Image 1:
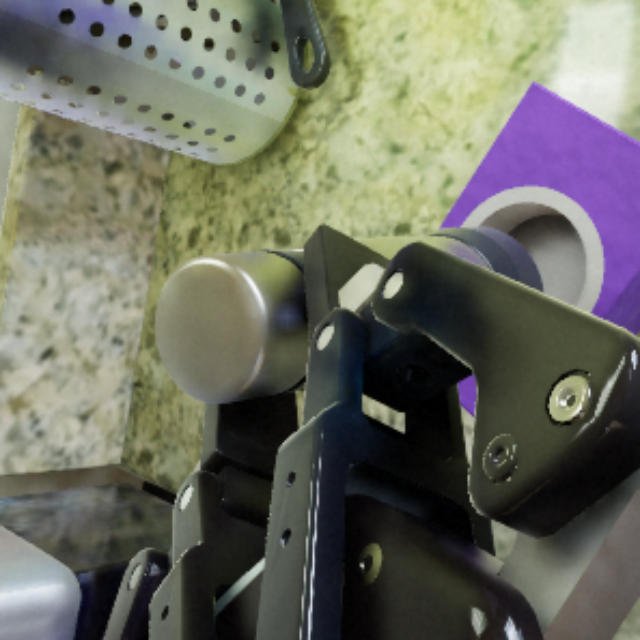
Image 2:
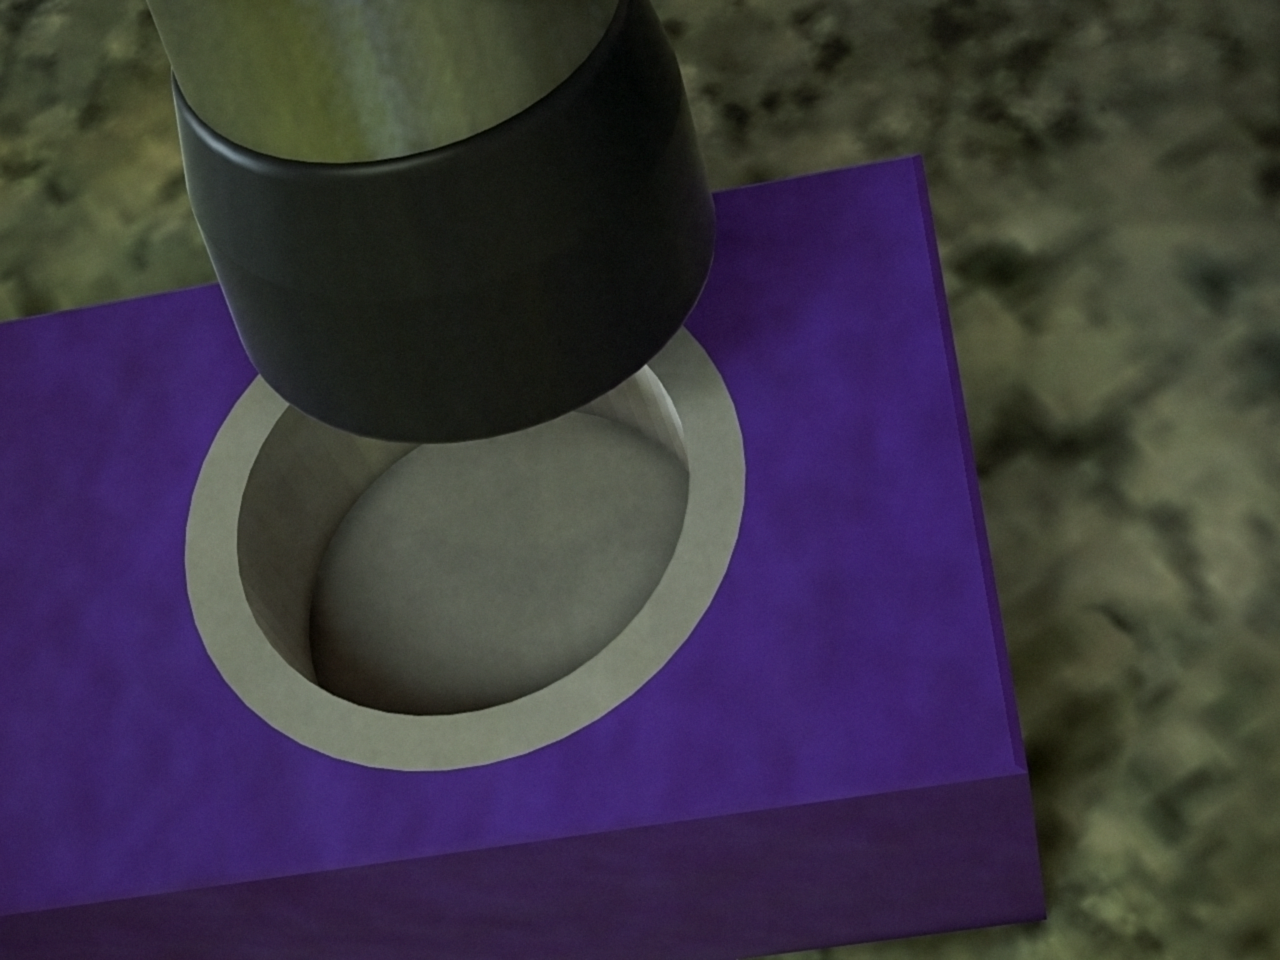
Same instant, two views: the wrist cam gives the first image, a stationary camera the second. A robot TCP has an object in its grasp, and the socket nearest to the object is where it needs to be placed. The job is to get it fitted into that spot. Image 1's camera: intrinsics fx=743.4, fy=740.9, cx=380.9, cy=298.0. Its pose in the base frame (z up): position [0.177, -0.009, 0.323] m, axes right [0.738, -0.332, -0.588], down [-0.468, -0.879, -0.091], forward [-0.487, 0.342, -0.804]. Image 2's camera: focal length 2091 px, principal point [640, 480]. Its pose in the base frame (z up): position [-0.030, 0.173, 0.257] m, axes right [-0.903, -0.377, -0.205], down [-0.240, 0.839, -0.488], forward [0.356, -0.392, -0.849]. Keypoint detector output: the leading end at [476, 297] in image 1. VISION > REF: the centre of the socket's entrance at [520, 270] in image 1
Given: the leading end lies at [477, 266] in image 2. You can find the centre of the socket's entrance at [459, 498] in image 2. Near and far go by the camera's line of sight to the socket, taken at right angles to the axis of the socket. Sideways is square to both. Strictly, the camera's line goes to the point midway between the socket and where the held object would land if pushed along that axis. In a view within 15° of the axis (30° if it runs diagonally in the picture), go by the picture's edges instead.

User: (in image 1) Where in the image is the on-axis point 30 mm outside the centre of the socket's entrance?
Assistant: [484, 260]
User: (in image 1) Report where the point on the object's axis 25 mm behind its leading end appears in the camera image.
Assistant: [448, 300]
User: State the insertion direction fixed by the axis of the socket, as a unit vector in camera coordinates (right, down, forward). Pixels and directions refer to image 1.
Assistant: [0.59, 0.09, 0.80]
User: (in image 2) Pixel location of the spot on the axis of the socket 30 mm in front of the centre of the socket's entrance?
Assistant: [380, 363]
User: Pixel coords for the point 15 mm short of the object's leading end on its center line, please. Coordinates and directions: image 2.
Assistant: [444, 160]
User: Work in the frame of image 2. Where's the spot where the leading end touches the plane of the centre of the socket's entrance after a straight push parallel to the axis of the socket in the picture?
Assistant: [553, 427]
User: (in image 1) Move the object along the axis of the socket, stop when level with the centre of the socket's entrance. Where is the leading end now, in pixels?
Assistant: [517, 305]
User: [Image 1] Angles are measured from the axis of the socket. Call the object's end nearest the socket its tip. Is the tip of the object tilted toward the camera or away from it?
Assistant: away
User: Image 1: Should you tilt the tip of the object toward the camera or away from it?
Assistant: toward
